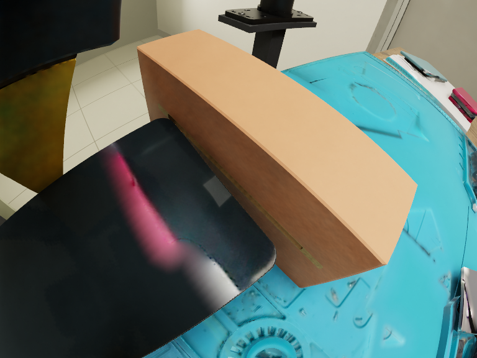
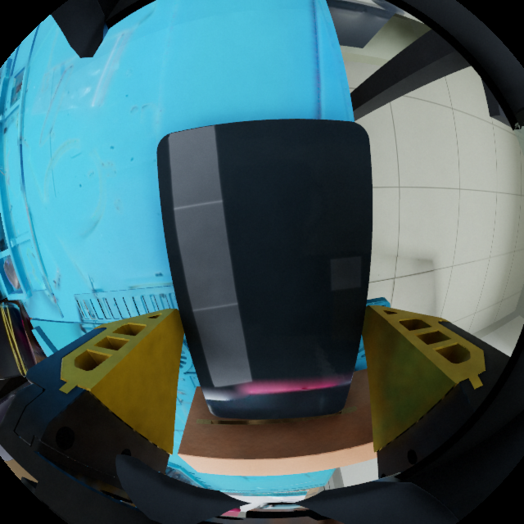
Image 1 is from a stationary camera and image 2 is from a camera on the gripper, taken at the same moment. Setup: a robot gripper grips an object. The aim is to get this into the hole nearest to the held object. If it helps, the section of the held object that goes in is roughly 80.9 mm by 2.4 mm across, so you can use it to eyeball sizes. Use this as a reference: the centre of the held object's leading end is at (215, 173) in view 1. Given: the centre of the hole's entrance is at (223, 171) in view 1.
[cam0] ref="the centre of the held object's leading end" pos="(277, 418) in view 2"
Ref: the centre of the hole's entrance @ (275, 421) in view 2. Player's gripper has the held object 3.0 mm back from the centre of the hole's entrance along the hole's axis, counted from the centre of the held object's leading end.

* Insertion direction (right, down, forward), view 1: [0.72, -0.53, 0.44]
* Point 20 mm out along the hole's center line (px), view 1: (181, 200)
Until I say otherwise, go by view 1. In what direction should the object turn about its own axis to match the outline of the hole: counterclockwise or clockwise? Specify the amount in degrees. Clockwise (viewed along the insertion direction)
Counterclockwise, 1°
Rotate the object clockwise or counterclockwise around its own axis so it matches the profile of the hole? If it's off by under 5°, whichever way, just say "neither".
neither
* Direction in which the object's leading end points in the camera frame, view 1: [0.78, -0.51, 0.36]
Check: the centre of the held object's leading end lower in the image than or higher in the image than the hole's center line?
Higher
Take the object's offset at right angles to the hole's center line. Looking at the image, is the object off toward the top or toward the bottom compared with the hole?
It's off toward the top of the image.
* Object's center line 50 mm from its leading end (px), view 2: (274, 360)
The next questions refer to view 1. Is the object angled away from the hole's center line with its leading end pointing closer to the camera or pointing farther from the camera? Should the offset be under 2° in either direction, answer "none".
Closer
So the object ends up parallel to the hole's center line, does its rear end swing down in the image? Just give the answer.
Yes
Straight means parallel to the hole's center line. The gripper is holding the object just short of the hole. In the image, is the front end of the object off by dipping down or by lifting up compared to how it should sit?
down
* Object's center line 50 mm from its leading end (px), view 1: (104, 244)
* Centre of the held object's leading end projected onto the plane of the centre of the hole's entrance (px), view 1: (221, 169)
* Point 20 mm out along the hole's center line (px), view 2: (271, 404)
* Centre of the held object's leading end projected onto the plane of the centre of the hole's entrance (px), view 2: (277, 420)
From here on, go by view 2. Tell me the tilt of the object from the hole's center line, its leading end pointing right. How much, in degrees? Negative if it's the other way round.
-5
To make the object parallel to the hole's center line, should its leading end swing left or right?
Right
